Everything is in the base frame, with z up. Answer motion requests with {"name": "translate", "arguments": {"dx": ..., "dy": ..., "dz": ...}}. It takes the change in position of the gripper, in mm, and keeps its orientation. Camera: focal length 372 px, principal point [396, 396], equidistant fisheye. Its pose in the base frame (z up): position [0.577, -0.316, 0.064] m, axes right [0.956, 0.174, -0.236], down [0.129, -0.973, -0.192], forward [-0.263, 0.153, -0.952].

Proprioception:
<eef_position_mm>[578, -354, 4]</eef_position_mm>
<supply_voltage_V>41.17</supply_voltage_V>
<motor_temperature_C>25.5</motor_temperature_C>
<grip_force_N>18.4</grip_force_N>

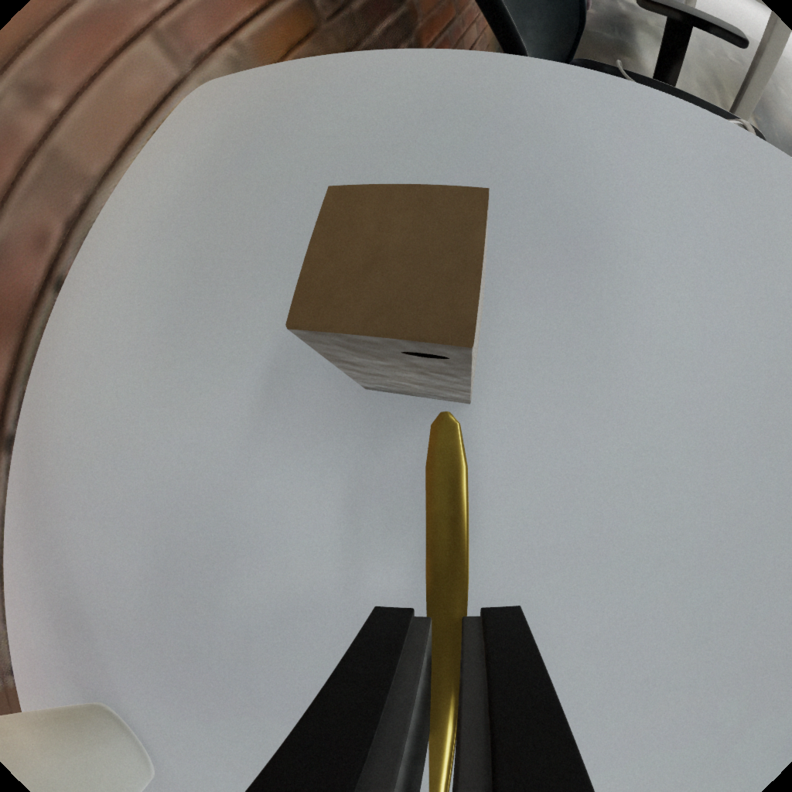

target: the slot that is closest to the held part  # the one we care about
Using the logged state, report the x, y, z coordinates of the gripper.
[578, -354, 4]

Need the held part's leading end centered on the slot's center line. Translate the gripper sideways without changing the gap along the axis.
{"name": "translate", "arguments": {"dx": -4, "dy": 0, "dz": 6}}
